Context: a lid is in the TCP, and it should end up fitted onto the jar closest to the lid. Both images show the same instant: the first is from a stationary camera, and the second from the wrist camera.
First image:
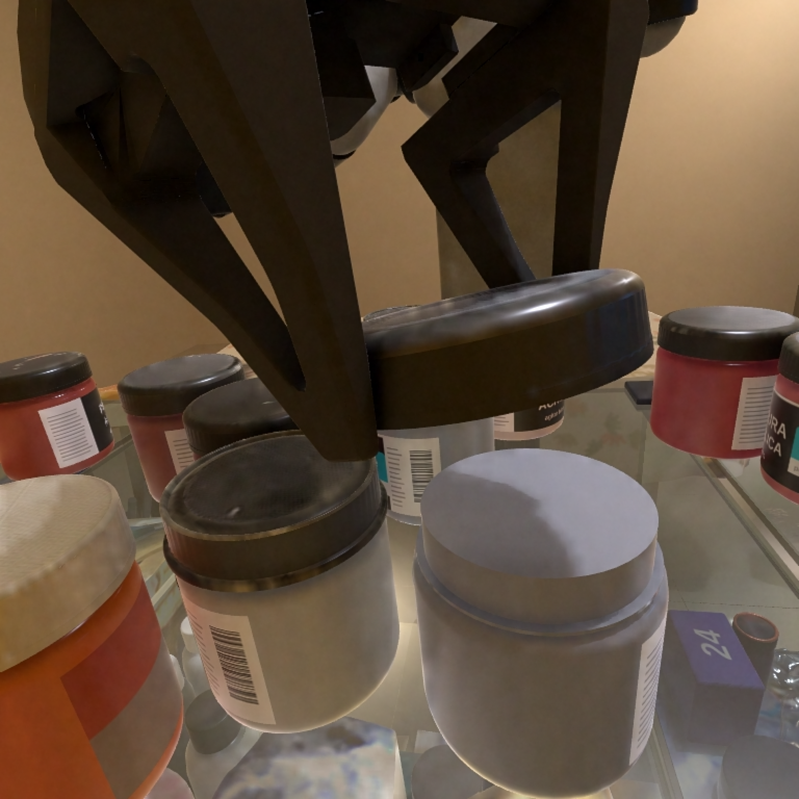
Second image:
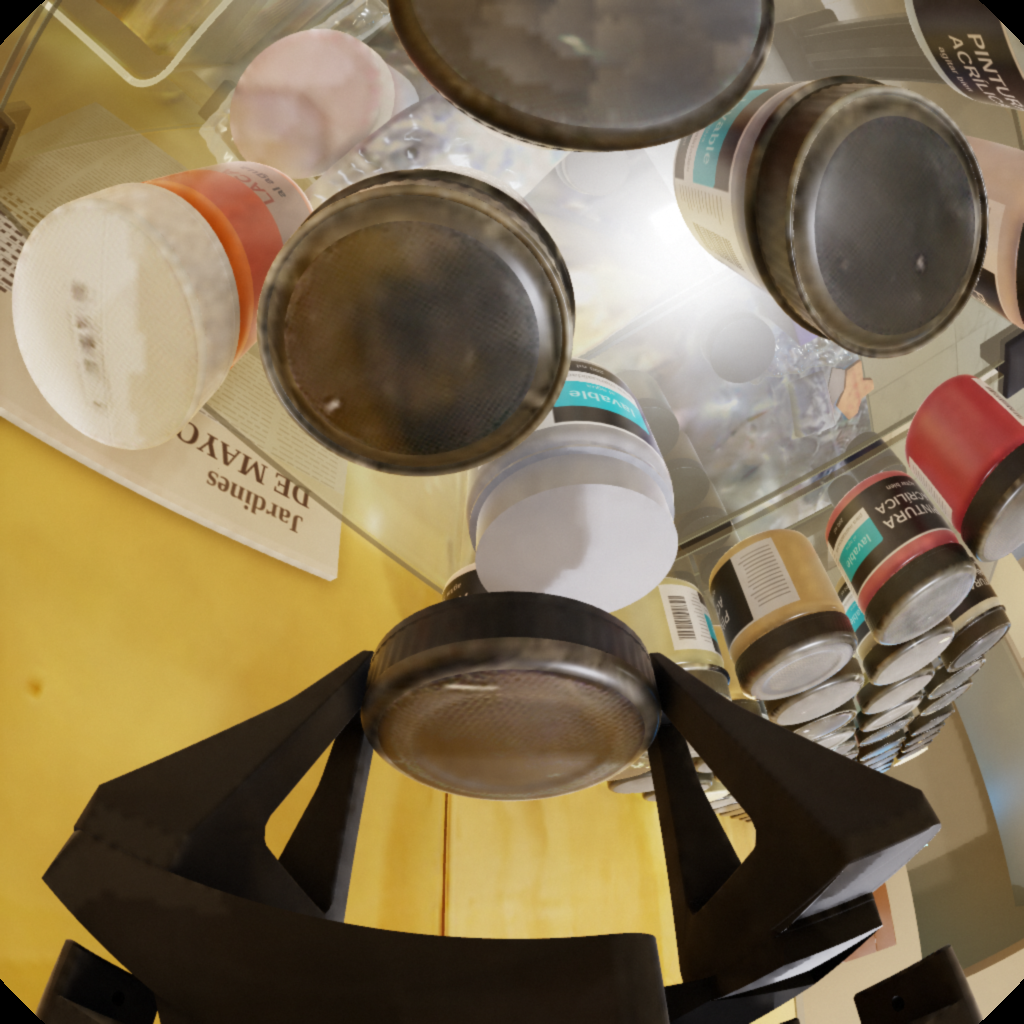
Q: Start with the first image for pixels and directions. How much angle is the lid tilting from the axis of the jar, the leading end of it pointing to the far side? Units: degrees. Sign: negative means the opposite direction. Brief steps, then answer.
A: Leading end at x=477, y=373
10 mm back along its center line: x=467, y=327
If it were straight, that would be at x=475, y=327
The difference has a component of 1.2 px to the far side
At about 1.16 px/mm, that's 1.2 / 1.16 = 1.0 mm
Its tail end leans asin(1.0 / 10) = 6° that way, so its leading end points to the near side
Answer: -6
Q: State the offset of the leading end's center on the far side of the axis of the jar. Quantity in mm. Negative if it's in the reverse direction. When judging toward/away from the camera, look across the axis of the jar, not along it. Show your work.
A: The first image: leading end at x=477, y=373, jar at x=532, y=499
The second image: leading end at x=511, y=695, jar at x=578, y=562
Let g be the gap along the axis, d the offset away from the first image's camera, and s the offset to the right in the first image
s ≈ -12.5 mm
In the first image it looks 26.2 mm out along the axis: 0.84 g + 0.54 d + 0.03 s = 26.2
In the second image it looks -20.3 mm across the axis (right is positive): 0.91 d + 0.42 s = -20.3
Solving: g = 42.3 mm, d = -16.5 mm
Answer: -16.5
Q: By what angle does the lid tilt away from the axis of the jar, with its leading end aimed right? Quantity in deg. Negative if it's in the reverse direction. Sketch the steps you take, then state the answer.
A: Leading end at x=477, y=373
10 mm back along its center line: x=467, y=327
If it were straight, that would be at x=475, y=327
The difference has a component of 7.7 px left
At about 4.8 px/mm, that's 7.7 / 4.8 = 1.6 mm
Its tail end leans asin(1.6 / 10) = 9° that way, so its leading end points right
Answer: +9
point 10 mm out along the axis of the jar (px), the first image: x=532, y=467
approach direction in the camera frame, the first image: [0.09, 0.93, 0.36]
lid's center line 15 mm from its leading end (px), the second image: x=511, y=748
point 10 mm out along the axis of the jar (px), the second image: x=582, y=589
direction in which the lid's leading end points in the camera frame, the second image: [-0.01, -0.54, 0.84]
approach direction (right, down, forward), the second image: [-0.02, -0.69, 0.73]
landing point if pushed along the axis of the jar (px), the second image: x=508, y=563
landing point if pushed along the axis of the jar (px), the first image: x=483, y=535
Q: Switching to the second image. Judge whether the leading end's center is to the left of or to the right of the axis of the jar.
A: left
